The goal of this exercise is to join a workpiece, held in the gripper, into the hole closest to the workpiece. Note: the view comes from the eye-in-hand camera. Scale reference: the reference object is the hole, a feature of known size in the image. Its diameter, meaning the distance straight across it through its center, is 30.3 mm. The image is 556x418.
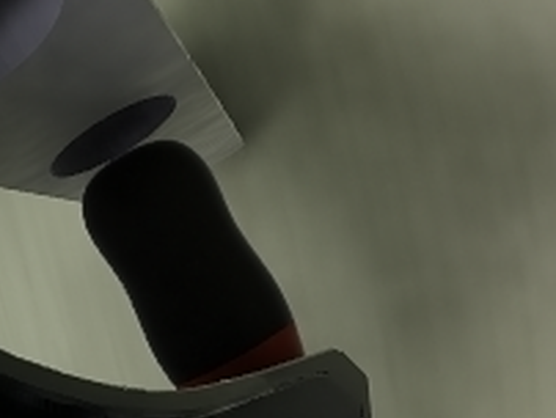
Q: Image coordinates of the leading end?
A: (125, 159)
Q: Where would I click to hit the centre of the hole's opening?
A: (114, 137)
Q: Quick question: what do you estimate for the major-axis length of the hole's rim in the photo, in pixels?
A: 146 px
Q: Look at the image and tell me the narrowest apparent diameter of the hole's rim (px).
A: 40 px
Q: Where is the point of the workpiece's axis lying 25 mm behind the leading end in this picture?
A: (181, 258)
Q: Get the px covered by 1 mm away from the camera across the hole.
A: 1.3
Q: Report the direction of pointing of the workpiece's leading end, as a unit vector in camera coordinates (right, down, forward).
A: [-0.48, -0.86, 0.19]
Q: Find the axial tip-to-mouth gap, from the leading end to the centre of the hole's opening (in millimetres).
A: 3.1 mm
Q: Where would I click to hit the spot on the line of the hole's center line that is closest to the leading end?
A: (121, 150)
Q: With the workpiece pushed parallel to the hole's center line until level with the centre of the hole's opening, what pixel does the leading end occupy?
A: (118, 147)
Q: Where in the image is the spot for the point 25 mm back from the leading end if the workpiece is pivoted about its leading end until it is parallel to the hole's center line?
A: (184, 257)
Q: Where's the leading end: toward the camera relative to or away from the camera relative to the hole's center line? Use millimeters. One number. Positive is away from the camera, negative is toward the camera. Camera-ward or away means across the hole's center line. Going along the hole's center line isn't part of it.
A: 8.4
